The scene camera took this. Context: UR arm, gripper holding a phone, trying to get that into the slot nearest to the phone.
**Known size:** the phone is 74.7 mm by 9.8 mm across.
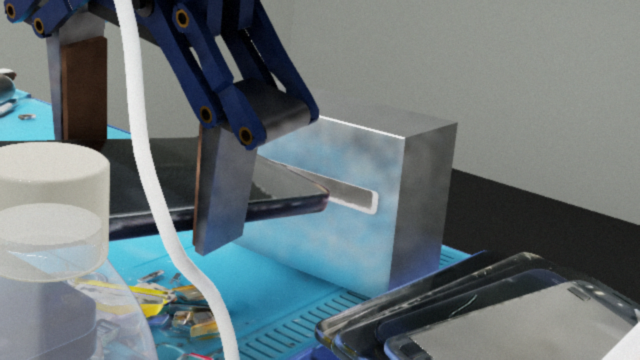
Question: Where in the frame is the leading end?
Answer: (277, 172)

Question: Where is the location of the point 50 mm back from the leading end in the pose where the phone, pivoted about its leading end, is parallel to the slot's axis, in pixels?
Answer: (204, 194)

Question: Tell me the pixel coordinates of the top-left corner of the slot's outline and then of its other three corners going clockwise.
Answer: (253, 155), (373, 191), (370, 213), (252, 174)

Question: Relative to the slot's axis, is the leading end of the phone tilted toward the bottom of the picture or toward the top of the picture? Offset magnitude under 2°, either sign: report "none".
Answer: Down

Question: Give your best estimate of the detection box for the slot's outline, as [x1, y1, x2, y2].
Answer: [252, 155, 373, 213]

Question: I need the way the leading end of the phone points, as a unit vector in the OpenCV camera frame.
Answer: [0.57, -0.05, 0.82]

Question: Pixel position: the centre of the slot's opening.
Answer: (309, 182)

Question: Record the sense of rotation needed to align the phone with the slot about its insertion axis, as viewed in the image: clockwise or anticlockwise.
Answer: anticlockwise

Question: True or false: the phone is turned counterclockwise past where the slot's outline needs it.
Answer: False

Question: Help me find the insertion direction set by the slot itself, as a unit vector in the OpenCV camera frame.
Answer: [0.61, -0.19, 0.77]

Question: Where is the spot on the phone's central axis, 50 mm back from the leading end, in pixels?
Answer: (207, 177)

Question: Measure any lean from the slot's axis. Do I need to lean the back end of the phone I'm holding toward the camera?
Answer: No.

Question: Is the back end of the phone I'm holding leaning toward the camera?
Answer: Yes.

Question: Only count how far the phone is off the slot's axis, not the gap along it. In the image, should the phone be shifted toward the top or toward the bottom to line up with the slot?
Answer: Toward the bottom

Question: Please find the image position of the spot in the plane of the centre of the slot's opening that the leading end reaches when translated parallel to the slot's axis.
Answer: (304, 165)

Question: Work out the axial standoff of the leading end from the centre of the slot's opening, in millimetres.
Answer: 20.7 mm
